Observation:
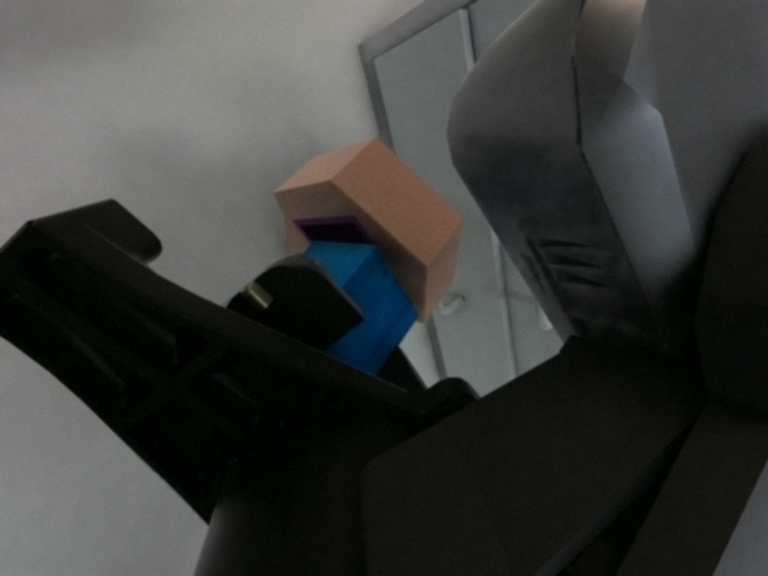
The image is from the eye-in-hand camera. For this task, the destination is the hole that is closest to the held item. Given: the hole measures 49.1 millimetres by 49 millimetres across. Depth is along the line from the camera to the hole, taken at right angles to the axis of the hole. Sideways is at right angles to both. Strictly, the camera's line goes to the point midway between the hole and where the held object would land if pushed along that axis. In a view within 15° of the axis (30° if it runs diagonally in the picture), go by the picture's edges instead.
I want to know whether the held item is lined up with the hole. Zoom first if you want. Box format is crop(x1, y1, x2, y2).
crop(230, 180, 460, 410)
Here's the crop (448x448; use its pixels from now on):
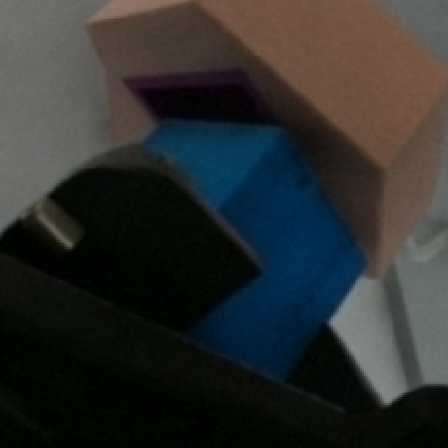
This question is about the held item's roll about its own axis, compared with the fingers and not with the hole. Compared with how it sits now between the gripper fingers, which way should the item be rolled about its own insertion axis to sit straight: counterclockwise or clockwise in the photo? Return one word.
counterclockwise
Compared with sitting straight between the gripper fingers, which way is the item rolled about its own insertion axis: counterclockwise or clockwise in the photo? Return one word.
clockwise
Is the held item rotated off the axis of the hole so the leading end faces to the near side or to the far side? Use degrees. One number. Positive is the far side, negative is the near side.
0
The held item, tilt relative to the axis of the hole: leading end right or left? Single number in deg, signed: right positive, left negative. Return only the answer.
-1
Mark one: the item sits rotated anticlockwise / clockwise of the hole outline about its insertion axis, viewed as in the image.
clockwise
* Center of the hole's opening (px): (235, 157)
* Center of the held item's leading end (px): (265, 189)
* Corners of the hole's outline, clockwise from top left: (135, 88), (242, 83), (340, 230), (229, 209)
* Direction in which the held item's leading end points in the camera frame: [0.55, -0.72, 0.41]
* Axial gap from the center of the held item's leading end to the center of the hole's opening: 3.1 mm
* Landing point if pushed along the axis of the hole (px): (272, 180)
